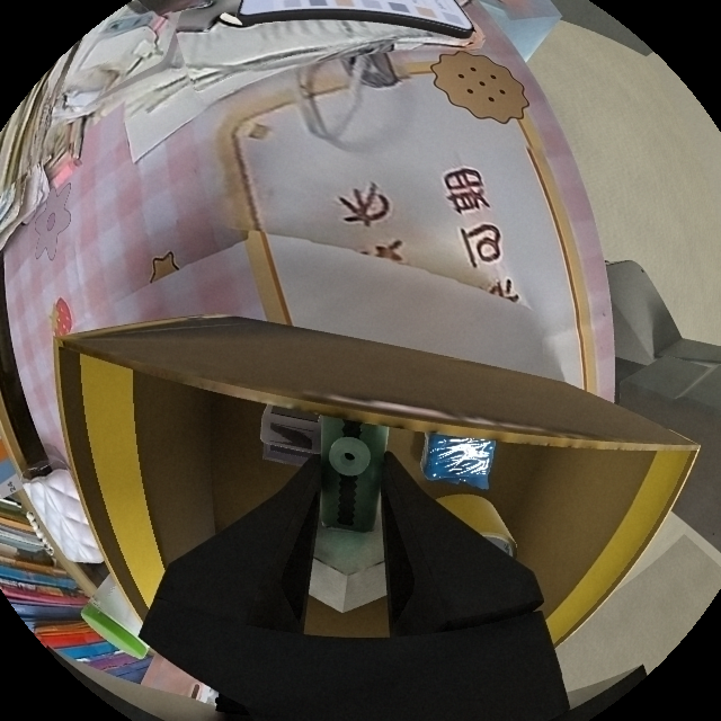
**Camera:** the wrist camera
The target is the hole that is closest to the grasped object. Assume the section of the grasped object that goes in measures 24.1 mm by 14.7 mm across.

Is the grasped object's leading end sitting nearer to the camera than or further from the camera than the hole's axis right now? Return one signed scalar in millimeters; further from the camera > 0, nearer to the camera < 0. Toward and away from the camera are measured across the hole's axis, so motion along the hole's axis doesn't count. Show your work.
Leading end at (348, 523), hole at (349, 520)
Gap along the axis ≈ 0.3 mm
Pushed straight in, it lands at (348, 523)
Its miss has a component of 4.1 px nearer to the camera
Scale that way ≈ 1.42 px/mm
Offset = 4.1 / 1.42 = 2.9 mm
Final answer: -2.9
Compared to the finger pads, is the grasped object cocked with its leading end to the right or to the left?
left
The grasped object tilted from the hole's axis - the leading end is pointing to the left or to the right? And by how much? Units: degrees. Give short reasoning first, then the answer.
Leading end at (348, 523)
30 mm back along its center line: (352, 468)
If it were straight, that would be at (354, 469)
The difference has a component of 1.7 px to the left
At about 2.5 px/mm, that's 1.7 / 2.5 = 0.7 mm
Its tail end leans asin(0.7 / 30) = 1° that way, so its leading end points to the right
Final answer: right, 1°
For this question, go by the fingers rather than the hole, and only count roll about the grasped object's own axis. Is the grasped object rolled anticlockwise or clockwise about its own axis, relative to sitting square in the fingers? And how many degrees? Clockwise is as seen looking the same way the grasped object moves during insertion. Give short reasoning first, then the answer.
Across its leading end, its midline runs from (325, 518) to (371, 527)
Square in the fingers, that would run from (324, 521) to (371, 524)
So it's rolled about 11° clockwise
Final answer: clockwise, 11°
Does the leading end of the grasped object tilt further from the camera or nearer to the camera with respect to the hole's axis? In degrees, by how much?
nearer, 1°
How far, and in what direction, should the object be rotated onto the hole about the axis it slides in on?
11 degrees counterclockwise
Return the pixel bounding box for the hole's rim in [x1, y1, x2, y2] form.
[321, 508, 376, 532]
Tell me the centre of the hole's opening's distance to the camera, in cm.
14.1 cm
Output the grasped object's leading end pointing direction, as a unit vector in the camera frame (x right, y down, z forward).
[-0.08, 0.98, 0.18]
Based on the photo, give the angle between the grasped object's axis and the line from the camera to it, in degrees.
48°
